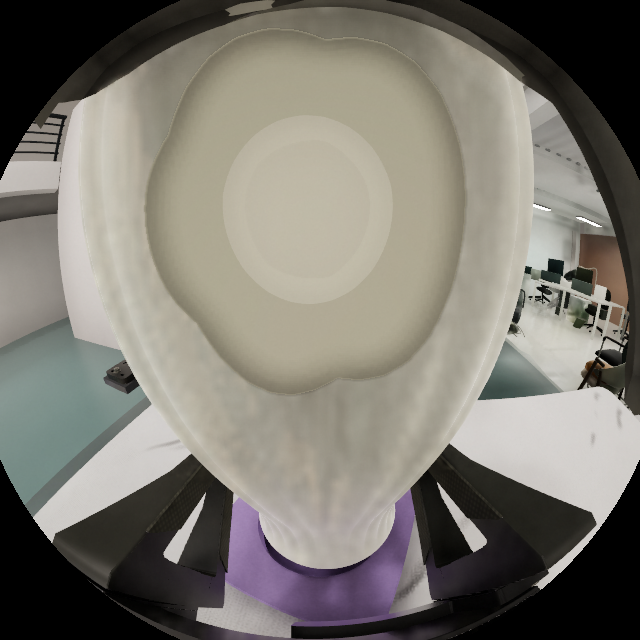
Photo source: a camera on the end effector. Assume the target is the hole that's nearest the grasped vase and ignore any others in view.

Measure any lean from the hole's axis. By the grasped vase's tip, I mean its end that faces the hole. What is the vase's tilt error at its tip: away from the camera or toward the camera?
The tip is off by 3.9° away from the camera.
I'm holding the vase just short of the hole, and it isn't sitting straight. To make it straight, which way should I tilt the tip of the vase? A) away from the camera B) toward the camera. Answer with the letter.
B
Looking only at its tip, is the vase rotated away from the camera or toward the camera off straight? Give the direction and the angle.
Away from the camera, 3.9°
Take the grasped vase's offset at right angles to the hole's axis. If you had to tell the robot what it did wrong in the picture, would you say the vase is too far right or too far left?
I'd say it's too far right.
